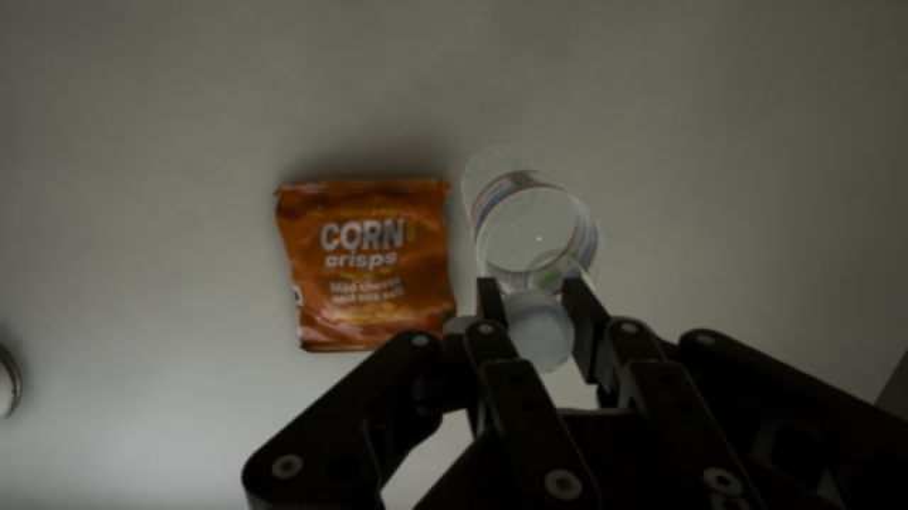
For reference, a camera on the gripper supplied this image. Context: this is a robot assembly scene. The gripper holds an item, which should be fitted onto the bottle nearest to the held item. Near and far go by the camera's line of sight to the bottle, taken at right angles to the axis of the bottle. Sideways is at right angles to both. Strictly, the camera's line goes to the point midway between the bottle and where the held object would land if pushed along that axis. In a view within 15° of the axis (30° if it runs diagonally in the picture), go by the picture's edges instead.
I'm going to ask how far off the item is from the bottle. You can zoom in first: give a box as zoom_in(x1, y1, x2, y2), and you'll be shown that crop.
zoom_in(370, 220, 610, 460)
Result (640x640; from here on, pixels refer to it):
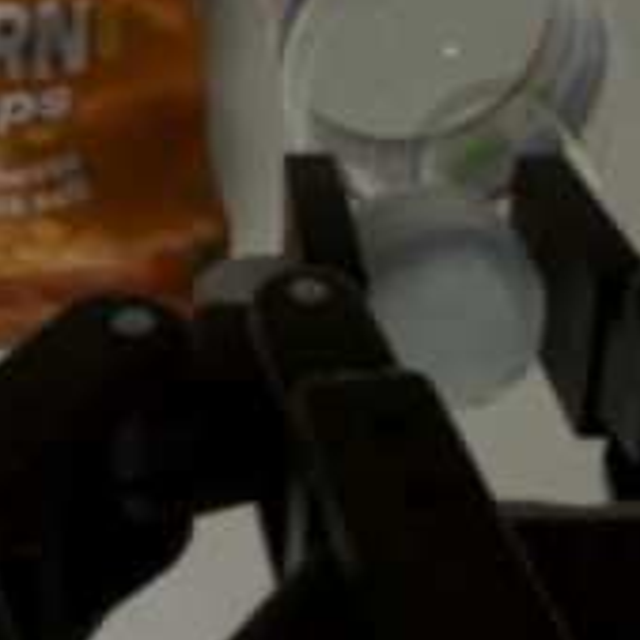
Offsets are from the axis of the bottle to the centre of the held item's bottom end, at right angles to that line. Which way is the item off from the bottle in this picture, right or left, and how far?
Left, 18 mm
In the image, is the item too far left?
Yes
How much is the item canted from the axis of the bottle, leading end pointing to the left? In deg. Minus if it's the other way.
2
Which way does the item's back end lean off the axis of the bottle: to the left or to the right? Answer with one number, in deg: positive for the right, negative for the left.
2
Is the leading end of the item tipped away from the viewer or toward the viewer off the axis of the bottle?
away
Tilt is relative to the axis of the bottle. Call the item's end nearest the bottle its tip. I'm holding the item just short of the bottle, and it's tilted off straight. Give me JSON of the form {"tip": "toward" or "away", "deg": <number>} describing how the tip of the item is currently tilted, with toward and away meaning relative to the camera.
{"tip": "away", "deg": 5}
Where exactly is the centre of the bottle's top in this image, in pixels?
[497, 164]
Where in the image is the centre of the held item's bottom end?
[420, 277]
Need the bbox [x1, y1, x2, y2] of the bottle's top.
[409, 82, 586, 242]
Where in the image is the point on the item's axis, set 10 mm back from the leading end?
[436, 310]
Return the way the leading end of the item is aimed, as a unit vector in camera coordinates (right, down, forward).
[-0.05, -0.29, 0.95]
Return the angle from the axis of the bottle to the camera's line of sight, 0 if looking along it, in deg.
30°
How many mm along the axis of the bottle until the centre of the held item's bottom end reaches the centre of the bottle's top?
35 mm
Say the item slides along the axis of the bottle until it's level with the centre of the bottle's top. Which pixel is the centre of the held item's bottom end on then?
[379, 167]
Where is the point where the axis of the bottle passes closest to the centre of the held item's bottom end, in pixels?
[562, 272]
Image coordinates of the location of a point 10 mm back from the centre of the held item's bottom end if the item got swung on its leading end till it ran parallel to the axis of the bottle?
[435, 316]
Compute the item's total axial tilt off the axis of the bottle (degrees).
5°
